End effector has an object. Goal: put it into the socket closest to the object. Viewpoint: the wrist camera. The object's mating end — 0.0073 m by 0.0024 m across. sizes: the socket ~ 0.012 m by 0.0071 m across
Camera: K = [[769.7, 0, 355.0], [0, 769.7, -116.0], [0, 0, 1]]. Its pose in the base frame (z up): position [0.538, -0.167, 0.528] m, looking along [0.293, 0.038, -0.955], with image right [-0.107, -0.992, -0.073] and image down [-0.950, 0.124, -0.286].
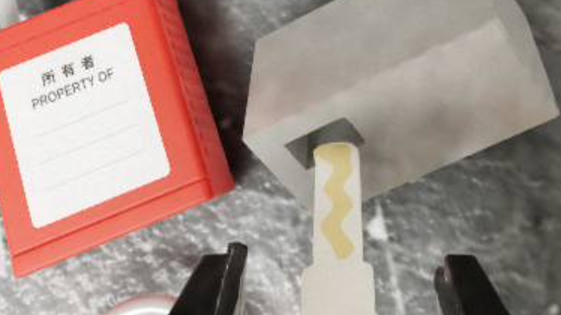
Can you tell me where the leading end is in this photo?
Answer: (336, 146)
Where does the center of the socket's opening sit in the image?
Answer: (325, 143)
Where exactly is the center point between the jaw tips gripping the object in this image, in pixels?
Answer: (340, 295)
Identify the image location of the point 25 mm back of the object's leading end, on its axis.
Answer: (336, 285)
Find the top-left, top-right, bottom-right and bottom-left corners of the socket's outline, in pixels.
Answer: (283, 144), (344, 115), (367, 142), (306, 170)
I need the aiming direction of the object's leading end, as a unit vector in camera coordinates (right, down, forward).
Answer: [-0.02, -0.44, 0.90]
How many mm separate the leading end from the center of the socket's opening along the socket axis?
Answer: 1 mm
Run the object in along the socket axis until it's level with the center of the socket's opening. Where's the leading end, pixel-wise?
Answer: (336, 140)
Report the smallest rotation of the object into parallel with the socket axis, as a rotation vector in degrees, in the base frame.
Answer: [0, -2, 0]
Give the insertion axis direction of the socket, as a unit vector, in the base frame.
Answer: [0.71, 0.00, -0.71]
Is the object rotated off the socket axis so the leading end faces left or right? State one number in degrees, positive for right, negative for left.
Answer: 0
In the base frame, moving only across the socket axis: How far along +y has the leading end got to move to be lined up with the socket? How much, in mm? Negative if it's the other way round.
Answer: 2
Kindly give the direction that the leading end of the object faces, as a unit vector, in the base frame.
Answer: [0.68, 0.00, -0.73]
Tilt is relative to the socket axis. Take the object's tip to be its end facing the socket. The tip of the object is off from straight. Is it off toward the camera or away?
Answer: away
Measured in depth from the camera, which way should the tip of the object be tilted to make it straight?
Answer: Toward the camera
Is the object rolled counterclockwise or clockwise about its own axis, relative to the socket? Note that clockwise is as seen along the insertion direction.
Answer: Clockwise
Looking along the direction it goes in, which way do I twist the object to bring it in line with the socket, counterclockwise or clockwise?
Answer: Twist it 27° counterclockwise.
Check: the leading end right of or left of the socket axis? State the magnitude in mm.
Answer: Right, 2 mm
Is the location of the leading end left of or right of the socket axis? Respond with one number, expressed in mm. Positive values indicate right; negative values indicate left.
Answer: 2
